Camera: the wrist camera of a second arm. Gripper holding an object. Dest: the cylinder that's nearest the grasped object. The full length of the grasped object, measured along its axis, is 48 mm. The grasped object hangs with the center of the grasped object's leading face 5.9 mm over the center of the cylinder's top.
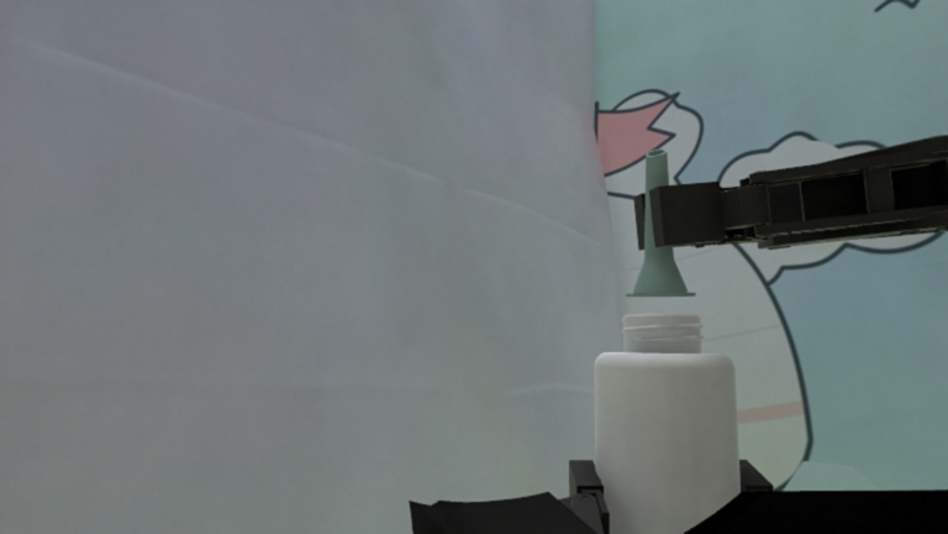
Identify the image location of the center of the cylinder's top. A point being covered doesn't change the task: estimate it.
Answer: (661, 314)

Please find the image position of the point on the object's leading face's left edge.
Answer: (625, 296)

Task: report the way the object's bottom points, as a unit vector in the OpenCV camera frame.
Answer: [0.01, 1.00, -0.04]

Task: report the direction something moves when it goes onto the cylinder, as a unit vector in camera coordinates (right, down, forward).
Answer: [0.00, 0.99, -0.13]

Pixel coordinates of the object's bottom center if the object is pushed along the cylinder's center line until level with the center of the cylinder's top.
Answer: (660, 314)

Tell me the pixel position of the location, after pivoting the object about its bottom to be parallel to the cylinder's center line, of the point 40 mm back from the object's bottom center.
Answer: (655, 175)

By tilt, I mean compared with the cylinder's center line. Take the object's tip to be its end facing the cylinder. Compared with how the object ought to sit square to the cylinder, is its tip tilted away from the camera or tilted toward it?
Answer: Away from the camera

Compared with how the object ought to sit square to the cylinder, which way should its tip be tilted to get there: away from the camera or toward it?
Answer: Toward it

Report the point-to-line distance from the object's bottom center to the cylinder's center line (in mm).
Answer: 0.2 mm
